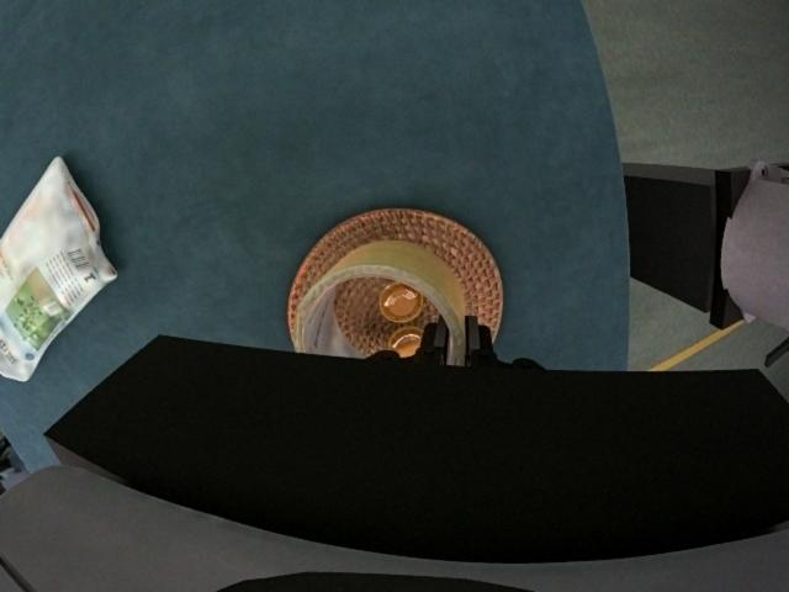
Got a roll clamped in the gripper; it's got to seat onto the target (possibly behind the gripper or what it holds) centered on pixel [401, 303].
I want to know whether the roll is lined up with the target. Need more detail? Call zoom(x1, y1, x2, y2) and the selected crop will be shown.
zoom(260, 170, 490, 400)
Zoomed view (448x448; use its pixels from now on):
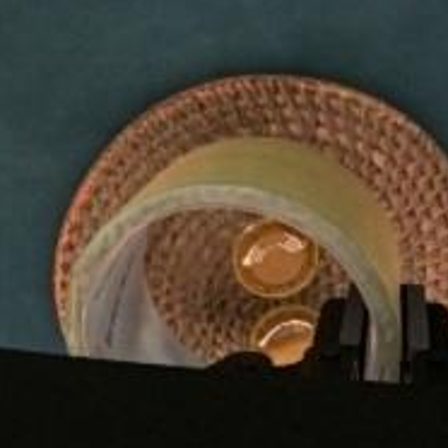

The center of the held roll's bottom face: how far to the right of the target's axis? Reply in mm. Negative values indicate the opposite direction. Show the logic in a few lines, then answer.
Leading end at [259, 273], target at [277, 260]
Gap along the axis ≈ 20.1 mm
Pushed straight on, it lands at [253, 253]
Its miss has a component of 20.1 px to the left
Scale that way ≈ 2.89 px/mm
Offset = 20.1 / 2.89 = 7.0 mm
=> -7.0

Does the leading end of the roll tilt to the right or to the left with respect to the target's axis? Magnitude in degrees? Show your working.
Leading end at [259, 273]
50 mm back along its center line: [227, 347]
If it were straight, that would be at [281, 341]
The difference has a component of 52.9 px to the left
At about 3.86 px/mm, that's 52.9 / 3.86 = 13.7 mm
Its back end leans asin(13.7 / 50) = 16° that way, so its leading end points to the right
=> 16 degrees right

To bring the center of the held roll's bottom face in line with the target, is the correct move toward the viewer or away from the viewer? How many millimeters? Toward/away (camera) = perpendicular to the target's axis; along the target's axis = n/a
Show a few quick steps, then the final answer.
Leading end at [259, 273], target at [277, 260]
Gap along the axis ≈ 20.1 mm
Pushed straight on, it lands at [253, 253]
Its miss has a component of 15.1 px toward the viewer
Scale that way ≈ 2.7 px/mm
Offset = 15.1 / 2.7 = 5.6 mm
=> 5.6 mm away

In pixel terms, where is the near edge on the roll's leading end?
[213, 142]

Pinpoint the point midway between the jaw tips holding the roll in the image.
[384, 324]

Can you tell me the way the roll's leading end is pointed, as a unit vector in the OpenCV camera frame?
[0.16, -0.35, 0.92]

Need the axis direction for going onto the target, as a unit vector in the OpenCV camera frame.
[-0.12, -0.32, 0.94]

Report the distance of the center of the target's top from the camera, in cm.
25.9 cm
